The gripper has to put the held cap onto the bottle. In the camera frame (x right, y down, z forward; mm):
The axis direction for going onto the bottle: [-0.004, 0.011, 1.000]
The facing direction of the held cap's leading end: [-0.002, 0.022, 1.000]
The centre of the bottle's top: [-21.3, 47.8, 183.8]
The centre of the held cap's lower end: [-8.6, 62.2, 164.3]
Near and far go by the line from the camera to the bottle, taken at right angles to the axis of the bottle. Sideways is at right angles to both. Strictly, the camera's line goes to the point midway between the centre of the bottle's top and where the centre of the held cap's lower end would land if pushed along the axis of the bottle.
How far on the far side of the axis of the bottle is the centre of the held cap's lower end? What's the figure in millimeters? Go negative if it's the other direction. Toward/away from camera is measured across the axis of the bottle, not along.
10.8
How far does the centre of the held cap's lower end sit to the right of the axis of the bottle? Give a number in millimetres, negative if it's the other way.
16.0
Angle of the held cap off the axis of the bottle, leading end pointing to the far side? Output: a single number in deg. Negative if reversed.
0.6
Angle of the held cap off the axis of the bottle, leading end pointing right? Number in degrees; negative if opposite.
0.3
